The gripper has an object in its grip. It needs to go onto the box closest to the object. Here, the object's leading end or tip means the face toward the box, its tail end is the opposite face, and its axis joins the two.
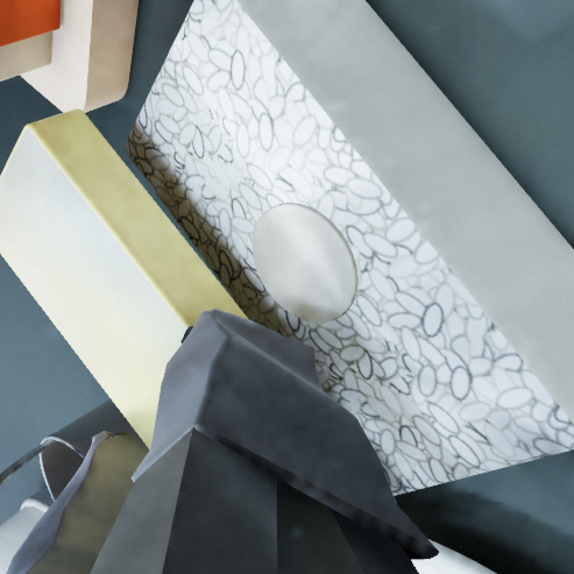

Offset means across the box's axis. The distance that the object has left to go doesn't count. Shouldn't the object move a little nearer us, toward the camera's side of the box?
Yes
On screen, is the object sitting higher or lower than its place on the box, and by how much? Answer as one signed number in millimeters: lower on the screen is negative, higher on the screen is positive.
-1.0 mm
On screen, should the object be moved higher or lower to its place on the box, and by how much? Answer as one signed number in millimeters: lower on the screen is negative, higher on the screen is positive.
+1.0 mm
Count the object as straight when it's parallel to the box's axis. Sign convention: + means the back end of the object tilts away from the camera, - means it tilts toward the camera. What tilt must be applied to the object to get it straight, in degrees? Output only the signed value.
+11
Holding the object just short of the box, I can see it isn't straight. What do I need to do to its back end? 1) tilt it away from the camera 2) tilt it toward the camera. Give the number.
1
